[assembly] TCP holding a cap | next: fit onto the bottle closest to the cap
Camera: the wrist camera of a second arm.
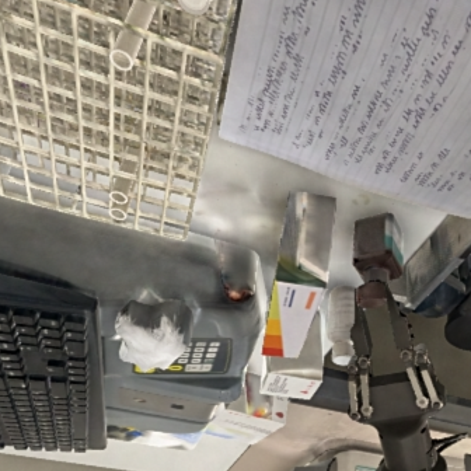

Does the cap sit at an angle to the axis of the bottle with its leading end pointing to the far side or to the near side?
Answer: Near side

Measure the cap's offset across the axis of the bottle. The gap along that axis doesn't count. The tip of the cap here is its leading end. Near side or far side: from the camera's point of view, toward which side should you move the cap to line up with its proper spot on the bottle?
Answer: Far side

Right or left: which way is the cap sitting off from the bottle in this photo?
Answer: left
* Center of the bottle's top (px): (376, 286)
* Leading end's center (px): (371, 287)
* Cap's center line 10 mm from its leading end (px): (372, 298)
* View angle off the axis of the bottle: 55°
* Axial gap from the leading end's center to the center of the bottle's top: 4 mm
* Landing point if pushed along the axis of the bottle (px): (371, 284)
